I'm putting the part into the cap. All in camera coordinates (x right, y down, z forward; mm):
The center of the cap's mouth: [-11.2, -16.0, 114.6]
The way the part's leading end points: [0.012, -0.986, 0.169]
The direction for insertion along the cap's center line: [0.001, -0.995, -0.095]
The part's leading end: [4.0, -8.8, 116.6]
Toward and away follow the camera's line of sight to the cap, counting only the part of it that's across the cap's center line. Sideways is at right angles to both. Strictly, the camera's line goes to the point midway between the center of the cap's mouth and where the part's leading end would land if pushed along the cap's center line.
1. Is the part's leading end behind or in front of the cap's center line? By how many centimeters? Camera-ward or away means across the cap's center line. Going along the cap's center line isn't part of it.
Behind, 0.08 cm
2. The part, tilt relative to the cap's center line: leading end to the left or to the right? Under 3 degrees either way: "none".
none
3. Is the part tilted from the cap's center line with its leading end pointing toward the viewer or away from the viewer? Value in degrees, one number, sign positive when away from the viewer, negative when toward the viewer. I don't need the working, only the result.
15
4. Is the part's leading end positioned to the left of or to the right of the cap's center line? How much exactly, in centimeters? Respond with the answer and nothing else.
Right, 1.52 cm
